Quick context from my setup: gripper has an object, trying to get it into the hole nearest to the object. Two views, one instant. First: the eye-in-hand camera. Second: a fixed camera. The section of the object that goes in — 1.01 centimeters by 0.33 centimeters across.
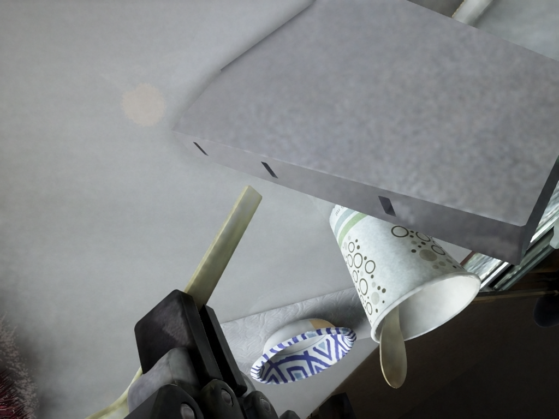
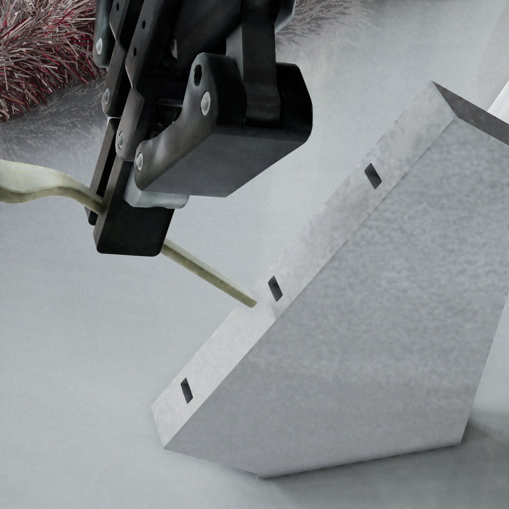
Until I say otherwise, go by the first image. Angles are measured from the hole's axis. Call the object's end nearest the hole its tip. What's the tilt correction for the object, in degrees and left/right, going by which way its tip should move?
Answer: 7° right
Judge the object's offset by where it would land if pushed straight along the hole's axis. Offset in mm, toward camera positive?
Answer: -7 mm
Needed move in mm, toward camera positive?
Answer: 7 mm
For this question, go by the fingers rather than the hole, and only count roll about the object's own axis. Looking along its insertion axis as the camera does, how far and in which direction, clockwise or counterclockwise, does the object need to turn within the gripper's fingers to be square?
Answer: It needs to turn 12° clockwise in the fingers.
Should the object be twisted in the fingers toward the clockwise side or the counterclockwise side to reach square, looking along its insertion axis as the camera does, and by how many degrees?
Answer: the clockwise side, 12 degrees
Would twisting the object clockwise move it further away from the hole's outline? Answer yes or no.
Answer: No
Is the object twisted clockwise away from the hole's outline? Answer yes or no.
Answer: No
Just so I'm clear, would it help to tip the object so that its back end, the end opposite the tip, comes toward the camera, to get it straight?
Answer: No
